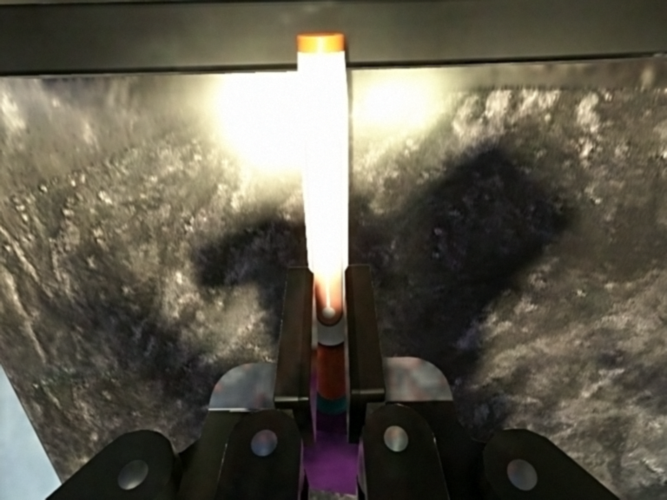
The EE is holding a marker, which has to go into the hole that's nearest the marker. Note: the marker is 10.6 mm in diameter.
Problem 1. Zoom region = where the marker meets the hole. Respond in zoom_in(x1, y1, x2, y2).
zoom_in(270, 330, 440, 500)
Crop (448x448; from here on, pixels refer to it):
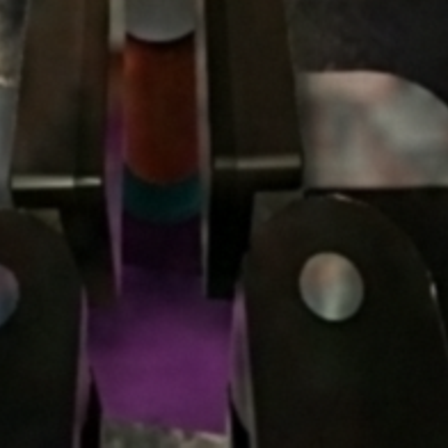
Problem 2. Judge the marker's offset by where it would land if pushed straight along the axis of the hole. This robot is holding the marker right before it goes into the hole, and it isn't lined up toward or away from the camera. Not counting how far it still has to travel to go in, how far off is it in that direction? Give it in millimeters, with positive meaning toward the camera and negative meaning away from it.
-1.8 mm
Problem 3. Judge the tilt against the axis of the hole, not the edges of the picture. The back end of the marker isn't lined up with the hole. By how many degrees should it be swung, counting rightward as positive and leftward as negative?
+11°
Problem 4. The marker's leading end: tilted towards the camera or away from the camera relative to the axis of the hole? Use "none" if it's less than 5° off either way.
none
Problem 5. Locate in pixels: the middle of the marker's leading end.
(164, 148)
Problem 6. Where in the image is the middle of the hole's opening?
(159, 171)
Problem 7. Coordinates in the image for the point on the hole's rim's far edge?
(170, 131)
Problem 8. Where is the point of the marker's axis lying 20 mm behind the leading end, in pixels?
(160, 32)
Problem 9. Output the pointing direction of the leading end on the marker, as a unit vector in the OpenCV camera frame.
[0.02, 0.84, 0.54]
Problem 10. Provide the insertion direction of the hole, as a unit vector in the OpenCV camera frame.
[-0.16, 0.80, 0.57]
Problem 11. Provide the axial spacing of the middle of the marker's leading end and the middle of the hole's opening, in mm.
2.0 mm
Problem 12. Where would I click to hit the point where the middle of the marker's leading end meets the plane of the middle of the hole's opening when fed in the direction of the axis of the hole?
(161, 158)
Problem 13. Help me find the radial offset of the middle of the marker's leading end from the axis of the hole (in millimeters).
1.8 mm
